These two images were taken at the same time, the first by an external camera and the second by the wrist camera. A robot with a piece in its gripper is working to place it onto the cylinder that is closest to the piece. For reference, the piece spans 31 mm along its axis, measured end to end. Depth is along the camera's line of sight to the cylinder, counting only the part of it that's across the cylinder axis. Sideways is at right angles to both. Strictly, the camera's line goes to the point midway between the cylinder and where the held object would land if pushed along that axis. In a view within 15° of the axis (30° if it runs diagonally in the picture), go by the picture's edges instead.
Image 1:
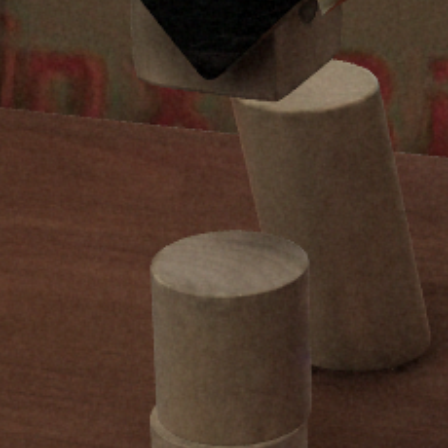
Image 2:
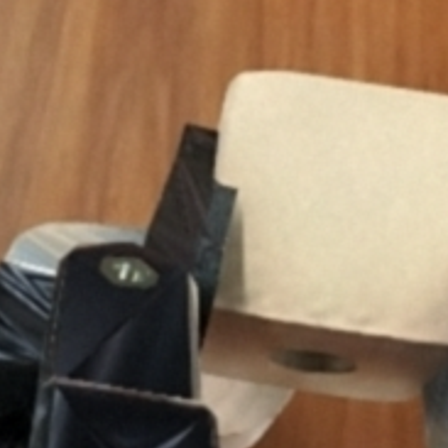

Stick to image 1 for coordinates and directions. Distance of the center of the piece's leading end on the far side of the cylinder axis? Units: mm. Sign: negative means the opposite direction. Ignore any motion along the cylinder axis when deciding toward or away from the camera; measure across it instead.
+8.7
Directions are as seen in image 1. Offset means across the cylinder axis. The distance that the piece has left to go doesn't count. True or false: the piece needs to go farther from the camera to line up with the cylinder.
False
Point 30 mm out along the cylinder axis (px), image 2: (230, 288)
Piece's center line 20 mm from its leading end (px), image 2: (334, 228)
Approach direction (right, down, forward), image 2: [-0.18, 0.49, 0.85]
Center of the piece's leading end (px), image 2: (306, 280)
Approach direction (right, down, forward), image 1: [0.03, 0.92, 0.39]
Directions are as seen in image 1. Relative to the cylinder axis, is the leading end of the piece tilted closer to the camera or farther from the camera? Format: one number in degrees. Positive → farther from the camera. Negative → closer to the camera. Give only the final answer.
-0.7
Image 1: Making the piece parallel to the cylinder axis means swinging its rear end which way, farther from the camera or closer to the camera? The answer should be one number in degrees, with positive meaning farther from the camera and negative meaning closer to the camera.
-0.7
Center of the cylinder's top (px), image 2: (212, 343)
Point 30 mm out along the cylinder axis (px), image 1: (223, 108)
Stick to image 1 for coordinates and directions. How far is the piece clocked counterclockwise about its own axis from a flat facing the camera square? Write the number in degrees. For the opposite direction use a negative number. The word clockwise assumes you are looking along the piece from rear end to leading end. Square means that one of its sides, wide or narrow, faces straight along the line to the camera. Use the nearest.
-25.9
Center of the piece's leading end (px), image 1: (237, 68)
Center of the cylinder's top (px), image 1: (229, 262)
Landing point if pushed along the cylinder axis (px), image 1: (243, 241)
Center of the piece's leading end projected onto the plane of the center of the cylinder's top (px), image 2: (272, 344)
